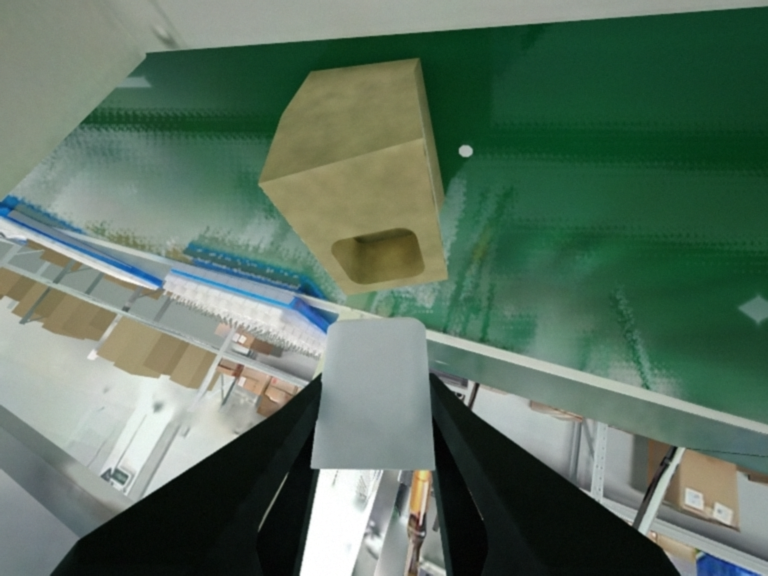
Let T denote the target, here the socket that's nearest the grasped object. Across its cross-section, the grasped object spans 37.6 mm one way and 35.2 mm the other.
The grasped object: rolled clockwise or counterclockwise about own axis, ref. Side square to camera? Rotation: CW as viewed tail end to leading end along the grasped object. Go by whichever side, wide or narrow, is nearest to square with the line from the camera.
counterclockwise
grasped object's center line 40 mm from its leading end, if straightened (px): (379, 443)
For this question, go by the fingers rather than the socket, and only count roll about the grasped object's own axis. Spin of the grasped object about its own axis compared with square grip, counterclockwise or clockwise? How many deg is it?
counterclockwise, 8 degrees
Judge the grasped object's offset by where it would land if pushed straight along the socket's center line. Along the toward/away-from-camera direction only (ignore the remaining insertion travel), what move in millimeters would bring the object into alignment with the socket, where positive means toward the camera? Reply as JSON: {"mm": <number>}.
{"mm": 5.0}
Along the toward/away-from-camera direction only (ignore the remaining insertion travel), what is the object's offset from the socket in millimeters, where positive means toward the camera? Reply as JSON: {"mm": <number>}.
{"mm": -5.0}
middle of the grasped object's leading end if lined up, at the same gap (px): (380, 329)
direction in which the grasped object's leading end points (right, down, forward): [0.01, -0.85, 0.52]
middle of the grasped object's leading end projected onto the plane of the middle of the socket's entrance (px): (379, 266)
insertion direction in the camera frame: [-0.01, -0.85, 0.53]
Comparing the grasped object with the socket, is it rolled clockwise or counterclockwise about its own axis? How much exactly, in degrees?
clockwise, 9 degrees
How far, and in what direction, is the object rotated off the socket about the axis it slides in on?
9 degrees clockwise
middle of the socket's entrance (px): (380, 259)
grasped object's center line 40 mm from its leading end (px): (377, 443)
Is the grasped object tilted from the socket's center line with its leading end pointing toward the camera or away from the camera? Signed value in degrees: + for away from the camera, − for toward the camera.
-1
